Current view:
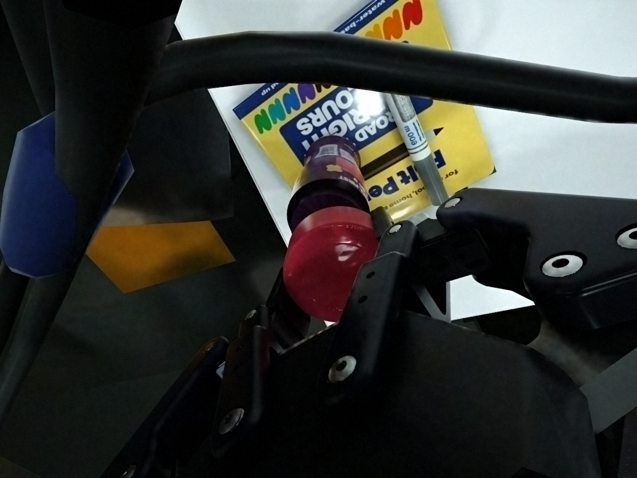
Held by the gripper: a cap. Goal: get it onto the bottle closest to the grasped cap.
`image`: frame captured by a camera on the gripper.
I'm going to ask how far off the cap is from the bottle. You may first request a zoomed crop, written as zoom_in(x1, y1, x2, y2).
zoom_in(230, 120, 440, 330)
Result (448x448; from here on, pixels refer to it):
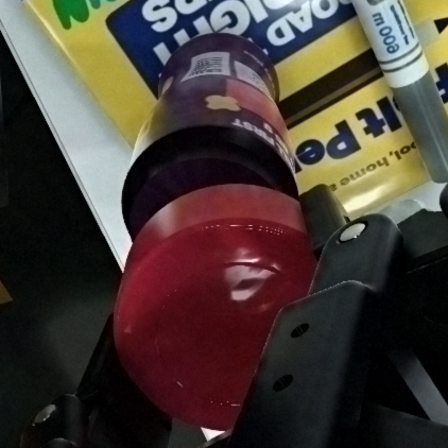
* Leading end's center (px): x=233, y=288
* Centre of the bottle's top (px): x=207, y=230
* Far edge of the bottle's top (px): x=205, y=294
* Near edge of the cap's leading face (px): x=238, y=183
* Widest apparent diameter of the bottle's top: 160 px
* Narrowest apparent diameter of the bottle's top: 136 px
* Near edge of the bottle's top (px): x=210, y=157
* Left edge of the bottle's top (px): x=128, y=226
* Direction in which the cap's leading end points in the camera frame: [0.02, -0.42, 0.91]
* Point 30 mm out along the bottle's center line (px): x=202, y=299
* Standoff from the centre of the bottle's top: 29.3 mm
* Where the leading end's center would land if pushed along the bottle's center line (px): x=234, y=221
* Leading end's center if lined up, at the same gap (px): x=202, y=297
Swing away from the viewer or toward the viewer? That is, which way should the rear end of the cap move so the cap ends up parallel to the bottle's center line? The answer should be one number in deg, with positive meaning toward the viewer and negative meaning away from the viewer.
-9
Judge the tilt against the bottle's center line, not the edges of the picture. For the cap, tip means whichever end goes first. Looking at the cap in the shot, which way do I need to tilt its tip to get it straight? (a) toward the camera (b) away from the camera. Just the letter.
a
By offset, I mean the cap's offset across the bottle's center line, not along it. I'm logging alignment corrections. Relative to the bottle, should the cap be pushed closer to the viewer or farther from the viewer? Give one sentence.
It should be pushed farther from the viewer.
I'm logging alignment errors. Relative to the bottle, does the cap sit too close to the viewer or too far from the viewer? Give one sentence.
It sits too close to the viewer.
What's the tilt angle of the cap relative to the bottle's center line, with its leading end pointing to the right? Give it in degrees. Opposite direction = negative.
-2
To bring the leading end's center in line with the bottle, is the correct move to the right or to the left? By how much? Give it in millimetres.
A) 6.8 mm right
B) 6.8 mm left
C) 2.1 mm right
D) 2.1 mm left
B
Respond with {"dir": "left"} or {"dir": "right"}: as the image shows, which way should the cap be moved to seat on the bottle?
{"dir": "left"}
